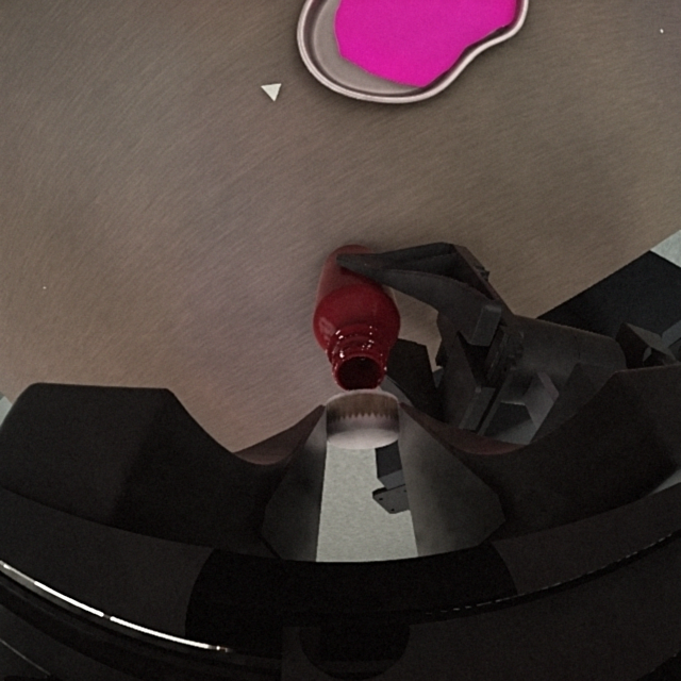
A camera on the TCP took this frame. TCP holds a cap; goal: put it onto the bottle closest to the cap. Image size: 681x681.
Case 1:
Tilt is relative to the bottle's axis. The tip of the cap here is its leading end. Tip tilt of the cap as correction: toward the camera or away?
As correction, the tip should be tilted 24° away from the camera.
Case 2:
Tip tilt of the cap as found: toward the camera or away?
As found, the tip is tilted 24° toward the camera.
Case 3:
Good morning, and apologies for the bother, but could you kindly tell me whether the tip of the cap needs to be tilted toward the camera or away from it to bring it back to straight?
Away
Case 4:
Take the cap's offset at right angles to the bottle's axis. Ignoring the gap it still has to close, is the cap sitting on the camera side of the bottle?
Yes
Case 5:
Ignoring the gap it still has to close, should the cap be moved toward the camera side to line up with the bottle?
No
